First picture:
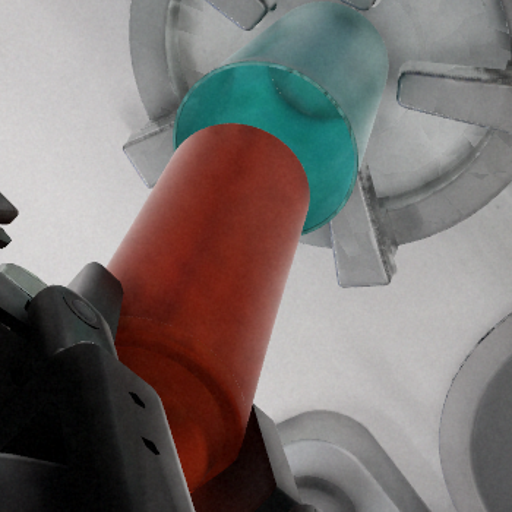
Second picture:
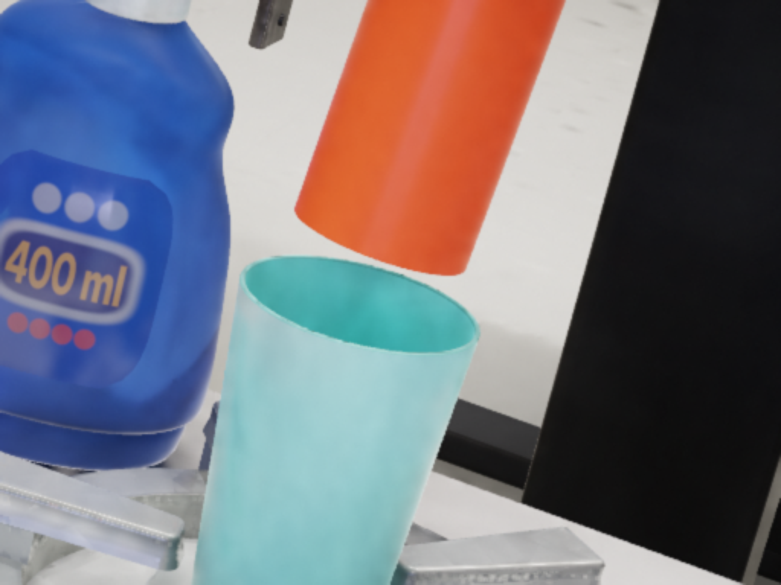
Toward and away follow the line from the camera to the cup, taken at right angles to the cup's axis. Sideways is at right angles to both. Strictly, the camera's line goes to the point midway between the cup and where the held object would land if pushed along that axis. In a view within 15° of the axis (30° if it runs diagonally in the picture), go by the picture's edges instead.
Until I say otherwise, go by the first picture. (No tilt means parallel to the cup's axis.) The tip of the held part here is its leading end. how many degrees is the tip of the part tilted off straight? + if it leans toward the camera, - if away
-4°

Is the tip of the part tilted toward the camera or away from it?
away

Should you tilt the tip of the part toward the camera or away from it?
toward

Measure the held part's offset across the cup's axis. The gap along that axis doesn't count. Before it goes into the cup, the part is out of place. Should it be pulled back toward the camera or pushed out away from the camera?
Pulled back

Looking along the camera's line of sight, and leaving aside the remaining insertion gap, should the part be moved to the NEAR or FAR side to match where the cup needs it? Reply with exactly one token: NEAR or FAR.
NEAR

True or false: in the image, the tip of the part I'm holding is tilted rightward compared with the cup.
False

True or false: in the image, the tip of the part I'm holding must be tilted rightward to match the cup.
True
